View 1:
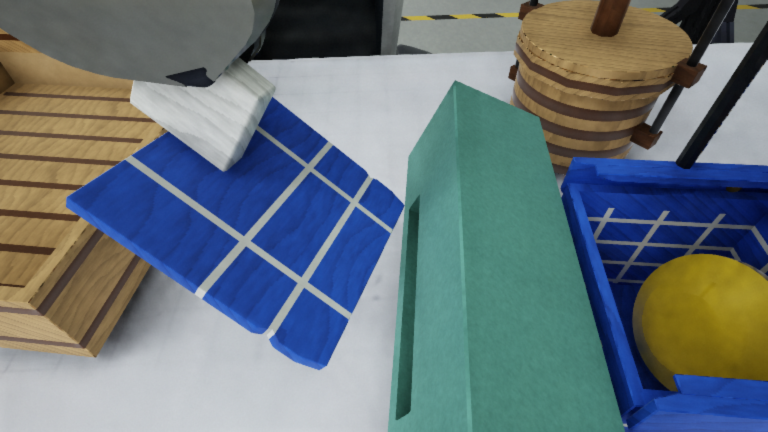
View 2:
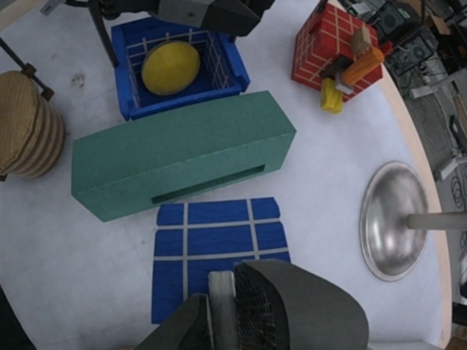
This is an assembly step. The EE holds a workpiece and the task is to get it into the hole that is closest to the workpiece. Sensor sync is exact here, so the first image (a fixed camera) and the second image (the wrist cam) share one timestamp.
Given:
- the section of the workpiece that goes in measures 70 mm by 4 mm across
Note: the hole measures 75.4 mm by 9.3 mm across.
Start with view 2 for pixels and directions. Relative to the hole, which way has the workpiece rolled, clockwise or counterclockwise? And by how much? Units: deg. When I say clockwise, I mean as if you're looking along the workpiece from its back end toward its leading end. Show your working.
Across its leading end, its midline runs from [161, 205] to [273, 198]
Matched to the hole, that would run from [160, 205] to [273, 198]
So it's rolled about 1° counterclockwise
Answer: counterclockwise, 1°
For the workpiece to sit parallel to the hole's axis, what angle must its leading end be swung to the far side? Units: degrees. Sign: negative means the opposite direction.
-13
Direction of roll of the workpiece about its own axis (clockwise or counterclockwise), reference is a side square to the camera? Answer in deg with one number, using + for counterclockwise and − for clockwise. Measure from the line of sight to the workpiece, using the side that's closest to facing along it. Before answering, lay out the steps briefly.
Across its leading end, its midline runs from [161, 205] to [273, 198]
Square to the camera, that would run from [160, 205] to [273, 198]
So it's rolled about 1° counterclockwise
Answer: 1
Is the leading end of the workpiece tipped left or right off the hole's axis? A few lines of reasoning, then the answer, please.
Leading end at [217, 202]
50 mm back along its center line: [223, 287]
If it were straight, that would be at [249, 284]
The difference has a component of 24.9 px left
At about 1.99 px/mm, that's 24.9 / 1.99 = 12.5 mm
Its back end leans asin(12.5 / 50) = 14° that way, so its leading end points right
Answer: right
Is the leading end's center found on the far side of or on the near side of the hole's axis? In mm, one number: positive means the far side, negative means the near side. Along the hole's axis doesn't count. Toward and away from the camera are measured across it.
-1.9
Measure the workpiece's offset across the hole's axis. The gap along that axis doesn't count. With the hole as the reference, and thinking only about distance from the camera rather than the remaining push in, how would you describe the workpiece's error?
Closer to the camera than the target
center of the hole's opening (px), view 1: [409, 288]
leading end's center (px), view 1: [370, 272]
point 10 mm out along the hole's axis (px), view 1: [380, 279]
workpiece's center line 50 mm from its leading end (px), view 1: [230, 169]
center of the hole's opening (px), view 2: [209, 184]
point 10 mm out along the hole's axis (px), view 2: [214, 198]
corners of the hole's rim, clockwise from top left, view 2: [149, 198], [266, 163], [263, 171], [152, 204]
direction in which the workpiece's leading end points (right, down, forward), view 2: [-0.09, -0.76, 0.64]
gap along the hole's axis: 13.9 mm
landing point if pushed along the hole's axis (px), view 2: [209, 182]
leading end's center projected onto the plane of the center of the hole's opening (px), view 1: [412, 285]
